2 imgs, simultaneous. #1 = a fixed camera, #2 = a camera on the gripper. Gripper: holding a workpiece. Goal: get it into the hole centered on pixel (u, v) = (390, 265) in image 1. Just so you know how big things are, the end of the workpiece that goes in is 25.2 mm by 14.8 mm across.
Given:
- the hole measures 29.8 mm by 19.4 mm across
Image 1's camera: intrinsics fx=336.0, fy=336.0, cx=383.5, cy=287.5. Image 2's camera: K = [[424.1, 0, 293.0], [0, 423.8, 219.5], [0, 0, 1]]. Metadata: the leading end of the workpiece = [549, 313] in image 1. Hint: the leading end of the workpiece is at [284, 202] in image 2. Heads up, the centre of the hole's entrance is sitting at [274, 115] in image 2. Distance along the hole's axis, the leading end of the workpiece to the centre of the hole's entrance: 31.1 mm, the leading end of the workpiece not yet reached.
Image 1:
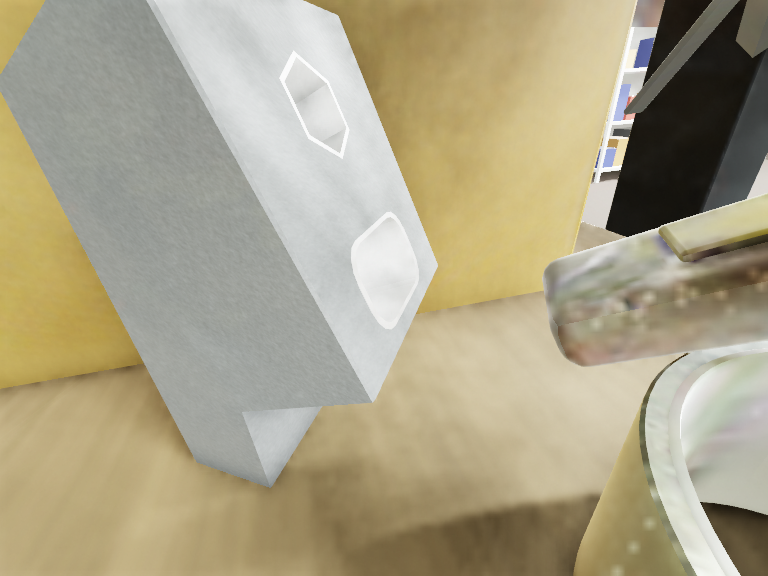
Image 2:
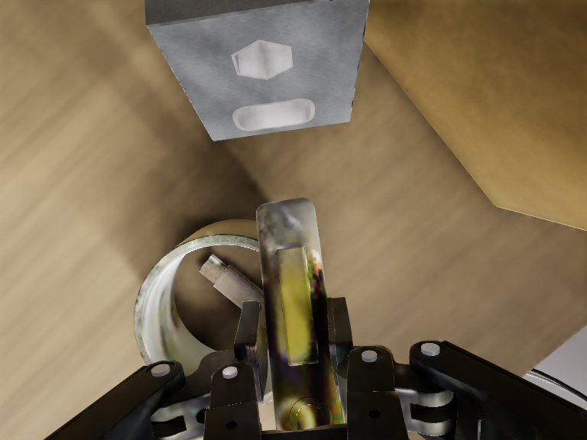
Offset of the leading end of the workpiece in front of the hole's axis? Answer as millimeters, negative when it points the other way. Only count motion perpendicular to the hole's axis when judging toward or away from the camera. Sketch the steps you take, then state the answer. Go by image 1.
Image 1: leading end at [549, 313], hole at [390, 265]
Image 2: leading end at [284, 202], hole at [274, 115]
Let g be the gap along the axis, d the offset away from image 1's camera, and s the offset downward in image 1
s ≈ 18.8 mm
In image 1 it looks 30.2 mm out along the axis: 0.9 g + 0.43 d - 0.06 s = 30.2
In image 2 it looks -0.5 mm across the axis (right is positive): 0.92 d - 0.4 s = -0.5
Solving: g = 31.2 mm, d = 7.6 mm
Answer: -7.6
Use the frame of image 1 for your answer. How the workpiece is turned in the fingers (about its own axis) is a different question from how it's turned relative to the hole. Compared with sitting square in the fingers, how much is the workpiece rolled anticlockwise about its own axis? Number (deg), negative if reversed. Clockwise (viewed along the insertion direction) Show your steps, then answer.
Across its leading end, its midline runs from [540, 292] to [558, 333]
Square in the fingers, that would run from [540, 291] to [558, 335]
So it's rolled about 7° anticlockwise
Answer: 7
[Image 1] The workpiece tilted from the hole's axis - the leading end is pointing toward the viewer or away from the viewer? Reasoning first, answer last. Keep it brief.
If it were straight, the workpiece would be seen about 87° from end-on
It's seen about 84° from end-on
Its back end leans 87 - 84 = 3° toward the viewer, so its leading end points away from the viewer
Answer: away
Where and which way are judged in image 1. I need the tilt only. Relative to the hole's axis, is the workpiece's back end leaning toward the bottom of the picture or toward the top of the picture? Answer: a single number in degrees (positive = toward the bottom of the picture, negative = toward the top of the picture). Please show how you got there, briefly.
Leading end at [549, 313]
30 mm back along its center line: [734, 270]
If it were straight, that would be at [735, 282]
The difference has a component of 12.5 px toward the top of the picture
At about 5.82 px/mm, that's 12.5 / 5.82 = 2.1 mm
Its back end leans asin(2.1 / 30) = 4° that way, so its leading end points toward the bottom of the picture
Answer: -4
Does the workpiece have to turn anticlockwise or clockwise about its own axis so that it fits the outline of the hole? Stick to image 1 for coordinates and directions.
clockwise
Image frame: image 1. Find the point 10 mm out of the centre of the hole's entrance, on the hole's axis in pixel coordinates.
[428, 254]
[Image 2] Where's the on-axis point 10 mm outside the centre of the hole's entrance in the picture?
[277, 138]
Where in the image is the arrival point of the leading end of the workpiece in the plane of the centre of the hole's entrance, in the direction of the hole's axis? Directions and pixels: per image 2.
[276, 137]
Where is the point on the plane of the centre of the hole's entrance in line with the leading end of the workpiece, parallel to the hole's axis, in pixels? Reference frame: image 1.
[420, 335]
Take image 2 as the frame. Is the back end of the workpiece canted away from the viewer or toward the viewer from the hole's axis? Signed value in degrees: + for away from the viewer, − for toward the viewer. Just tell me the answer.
-5
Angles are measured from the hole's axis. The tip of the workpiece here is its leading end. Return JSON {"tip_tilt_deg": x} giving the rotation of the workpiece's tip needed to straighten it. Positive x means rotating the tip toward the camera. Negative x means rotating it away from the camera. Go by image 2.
{"tip_tilt_deg": 5}
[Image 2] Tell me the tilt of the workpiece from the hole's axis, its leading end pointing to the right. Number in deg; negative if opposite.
1
